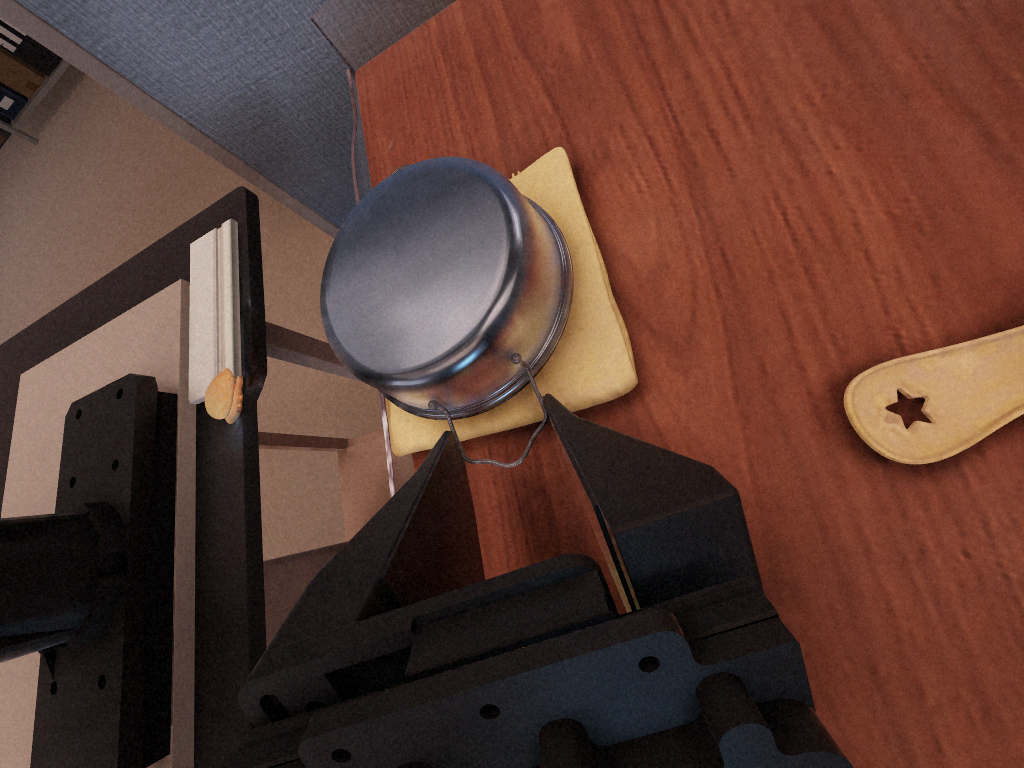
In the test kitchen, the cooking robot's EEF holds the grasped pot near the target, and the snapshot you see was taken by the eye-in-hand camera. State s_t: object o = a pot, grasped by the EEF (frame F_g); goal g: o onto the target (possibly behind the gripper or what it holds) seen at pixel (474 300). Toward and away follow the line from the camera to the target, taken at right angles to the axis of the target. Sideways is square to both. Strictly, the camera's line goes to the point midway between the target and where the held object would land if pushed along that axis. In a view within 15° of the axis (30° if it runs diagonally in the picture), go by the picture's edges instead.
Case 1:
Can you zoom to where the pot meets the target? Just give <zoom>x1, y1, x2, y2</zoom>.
<zoom>270, 110, 740, 580</zoom>
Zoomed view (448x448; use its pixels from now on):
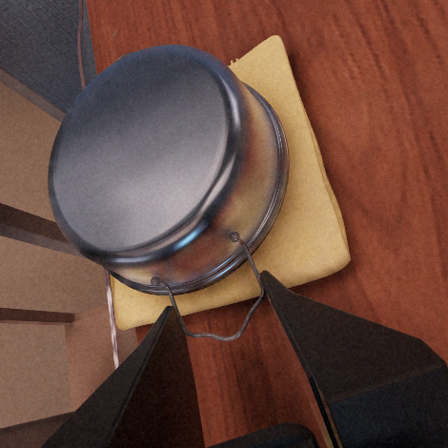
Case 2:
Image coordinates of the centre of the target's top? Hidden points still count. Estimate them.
(194, 181)
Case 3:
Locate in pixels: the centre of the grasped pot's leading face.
(176, 181)
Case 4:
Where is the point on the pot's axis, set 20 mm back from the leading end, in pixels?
(150, 160)
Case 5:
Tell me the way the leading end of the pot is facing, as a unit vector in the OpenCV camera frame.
[0.37, 0.20, 0.91]
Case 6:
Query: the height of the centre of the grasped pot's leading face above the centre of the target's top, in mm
2
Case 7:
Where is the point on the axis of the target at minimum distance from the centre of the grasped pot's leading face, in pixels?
(192, 179)
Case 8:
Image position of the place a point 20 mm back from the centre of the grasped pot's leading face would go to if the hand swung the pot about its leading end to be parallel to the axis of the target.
(150, 161)
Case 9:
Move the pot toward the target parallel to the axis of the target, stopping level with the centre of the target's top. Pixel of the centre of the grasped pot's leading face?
(179, 183)
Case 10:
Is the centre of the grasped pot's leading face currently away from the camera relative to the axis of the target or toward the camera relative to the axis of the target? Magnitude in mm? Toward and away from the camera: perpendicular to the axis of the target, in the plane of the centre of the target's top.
6 mm away
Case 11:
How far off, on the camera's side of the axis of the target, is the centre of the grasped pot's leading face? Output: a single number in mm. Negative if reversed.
-6
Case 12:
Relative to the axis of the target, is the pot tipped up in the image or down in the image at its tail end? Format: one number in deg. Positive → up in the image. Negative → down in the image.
+1
